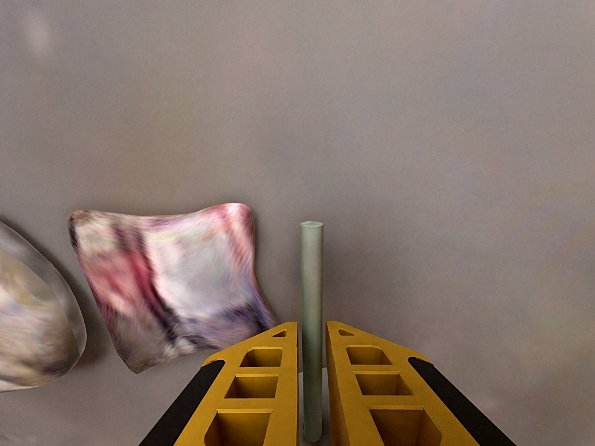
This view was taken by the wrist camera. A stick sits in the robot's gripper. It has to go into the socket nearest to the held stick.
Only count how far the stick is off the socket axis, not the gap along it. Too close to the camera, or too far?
Too close.

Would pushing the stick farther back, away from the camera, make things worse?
No

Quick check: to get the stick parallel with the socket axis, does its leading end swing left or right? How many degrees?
1 degree right

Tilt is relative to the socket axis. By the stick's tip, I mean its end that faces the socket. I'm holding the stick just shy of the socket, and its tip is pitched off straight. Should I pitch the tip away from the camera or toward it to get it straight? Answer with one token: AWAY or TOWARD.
AWAY

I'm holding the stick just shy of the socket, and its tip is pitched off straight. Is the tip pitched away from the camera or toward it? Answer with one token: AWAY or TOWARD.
TOWARD
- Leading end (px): [312, 431]
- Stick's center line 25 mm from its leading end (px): [312, 387]
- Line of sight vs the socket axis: 28 degrees
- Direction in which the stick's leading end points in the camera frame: [0.02, 0.97, 0.25]

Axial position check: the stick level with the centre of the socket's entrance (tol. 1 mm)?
No
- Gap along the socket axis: 3 mm
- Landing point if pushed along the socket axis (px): [312, 435]
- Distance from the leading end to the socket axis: 4 mm
